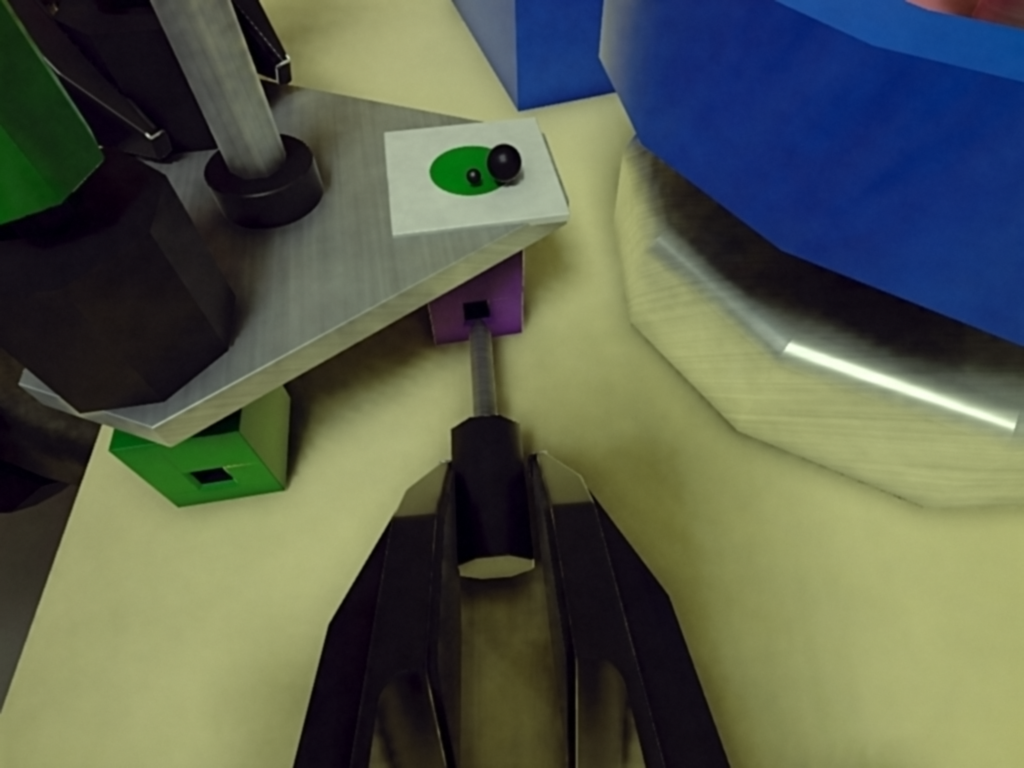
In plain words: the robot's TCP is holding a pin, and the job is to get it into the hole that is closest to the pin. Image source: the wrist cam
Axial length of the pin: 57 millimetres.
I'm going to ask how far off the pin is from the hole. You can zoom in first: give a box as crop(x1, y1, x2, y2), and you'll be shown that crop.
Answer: crop(370, 240, 560, 430)
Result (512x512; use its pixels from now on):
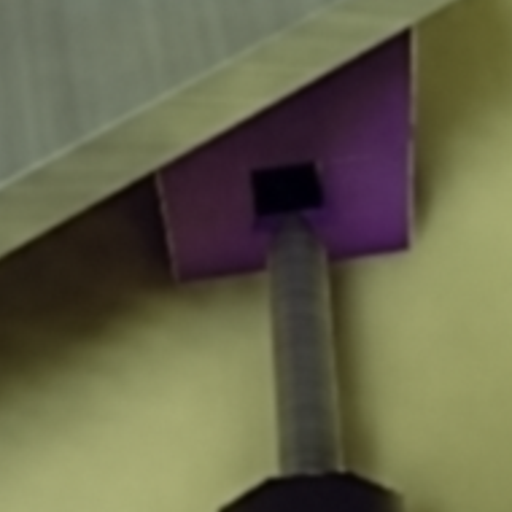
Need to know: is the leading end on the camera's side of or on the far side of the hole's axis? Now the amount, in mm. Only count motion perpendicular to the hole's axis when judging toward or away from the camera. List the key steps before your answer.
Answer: Leading end at (293, 217), hole at (288, 194)
Gap along the axis ≈ 2.9 mm
Pushed straight in, it lands at (289, 192)
Its miss has a component of 1.6 px towards the camera
Scale that way ≈ 7.73 px/mm
Offset = 1.6 / 7.73 = 0.2 mm
Answer: 0.2 mm to the camera's side
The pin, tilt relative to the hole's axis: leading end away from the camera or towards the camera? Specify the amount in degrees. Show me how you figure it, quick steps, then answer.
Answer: If it were straight, the pin would be seen about 49° from end-on
It's seen about 51° from end-on
Its rear end leans 51 - 49 = 2° away from the camera, so its leading end points towards the camera
Answer: 2° towards
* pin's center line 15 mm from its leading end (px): (302, 360)
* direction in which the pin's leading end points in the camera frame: [-0.08, -0.84, 0.54]
